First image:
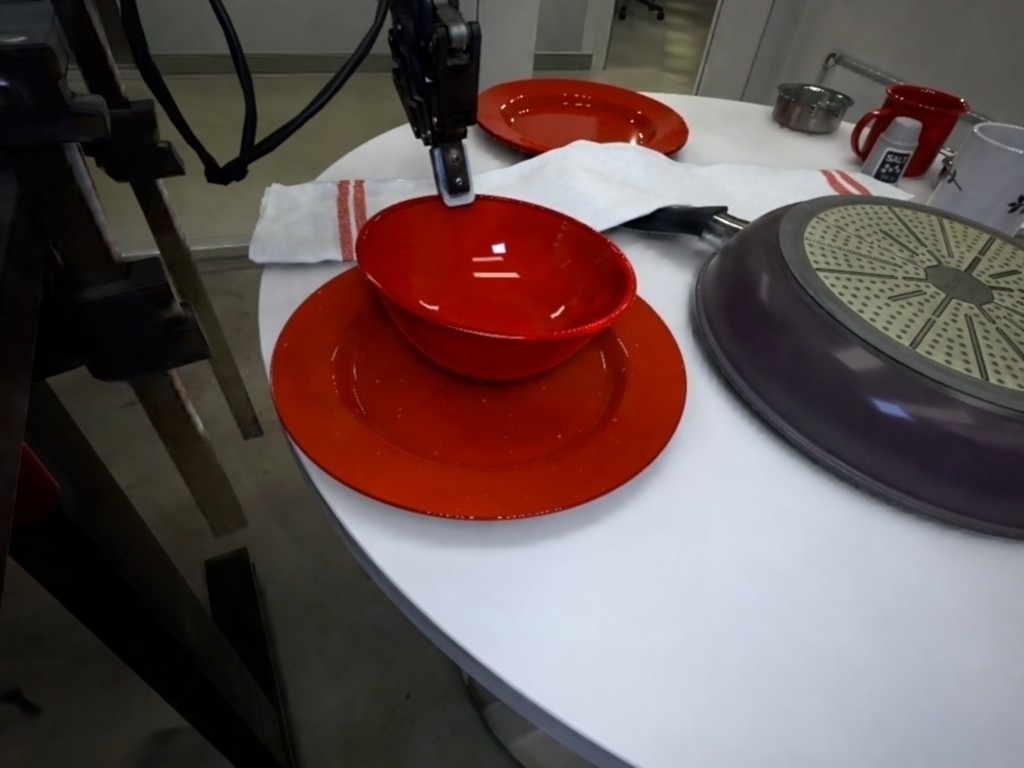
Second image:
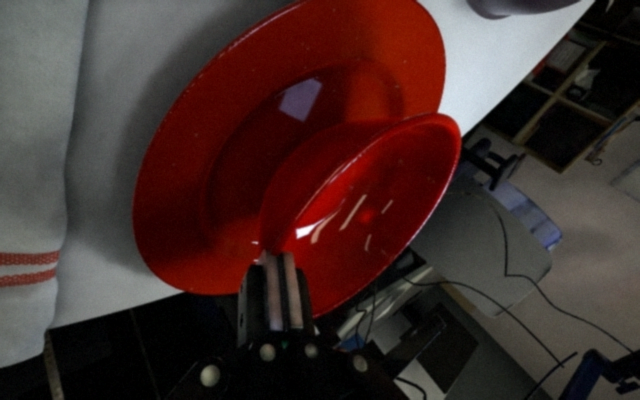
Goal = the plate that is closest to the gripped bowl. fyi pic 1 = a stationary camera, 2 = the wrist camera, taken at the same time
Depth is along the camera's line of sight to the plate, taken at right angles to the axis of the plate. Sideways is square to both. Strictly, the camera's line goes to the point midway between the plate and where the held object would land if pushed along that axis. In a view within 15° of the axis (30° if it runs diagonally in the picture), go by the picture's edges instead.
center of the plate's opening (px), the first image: [482, 345]
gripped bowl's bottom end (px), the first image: [487, 330]
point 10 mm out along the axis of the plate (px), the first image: [483, 333]
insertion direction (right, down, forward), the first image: [-0.08, 0.72, 0.69]
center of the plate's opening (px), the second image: [320, 187]
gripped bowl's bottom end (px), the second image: [320, 186]
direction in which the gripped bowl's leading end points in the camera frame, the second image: [-0.61, -0.59, 0.53]
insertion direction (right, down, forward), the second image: [-0.58, -0.66, 0.47]
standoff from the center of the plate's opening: 4.9 mm
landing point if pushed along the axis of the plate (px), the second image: [316, 182]
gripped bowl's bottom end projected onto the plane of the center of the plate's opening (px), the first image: [486, 336]
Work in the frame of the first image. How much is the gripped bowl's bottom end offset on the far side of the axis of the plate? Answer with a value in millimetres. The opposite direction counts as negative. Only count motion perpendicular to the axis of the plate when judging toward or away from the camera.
9.6
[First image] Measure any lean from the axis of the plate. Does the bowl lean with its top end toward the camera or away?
away
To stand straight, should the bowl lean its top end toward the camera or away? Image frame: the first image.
toward
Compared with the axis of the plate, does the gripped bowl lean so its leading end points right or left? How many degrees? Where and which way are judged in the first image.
left, 4.8°
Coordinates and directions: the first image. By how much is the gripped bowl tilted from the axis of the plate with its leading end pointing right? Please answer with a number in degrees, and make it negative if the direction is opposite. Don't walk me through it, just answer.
-4.8
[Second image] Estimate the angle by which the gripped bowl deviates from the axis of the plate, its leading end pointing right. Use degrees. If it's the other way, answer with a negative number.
-4.1
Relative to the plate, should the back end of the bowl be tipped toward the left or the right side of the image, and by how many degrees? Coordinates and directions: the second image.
Toward the left side, 4.1 degrees
